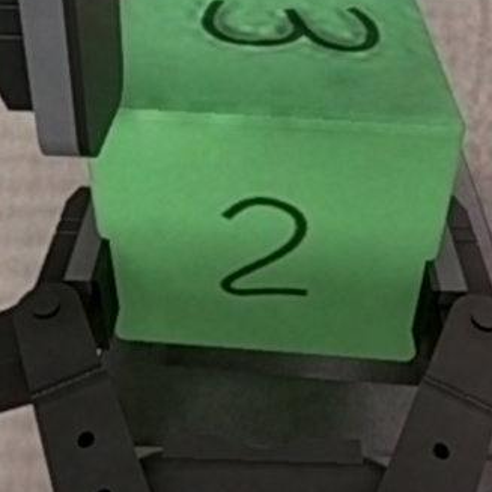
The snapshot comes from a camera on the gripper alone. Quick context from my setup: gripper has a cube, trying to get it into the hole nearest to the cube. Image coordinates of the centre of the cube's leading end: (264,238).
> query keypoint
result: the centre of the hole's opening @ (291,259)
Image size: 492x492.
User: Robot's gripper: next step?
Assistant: Shift the cube 0.82 cm right and 0.69 cm to the far side. Then push it straight in.
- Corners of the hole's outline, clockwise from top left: (183,168), (398,174), (443,386), (145,375)
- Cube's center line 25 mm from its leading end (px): (265,170)
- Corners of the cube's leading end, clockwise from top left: (156,150), (374,155), (415,363), (110,354)
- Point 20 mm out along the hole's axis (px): (294,210)
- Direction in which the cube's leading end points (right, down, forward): [-0.01, 0.84, 0.54]
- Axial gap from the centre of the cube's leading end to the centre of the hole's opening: 1.57 cm
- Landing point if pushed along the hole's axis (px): (263,276)
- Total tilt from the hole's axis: 1°
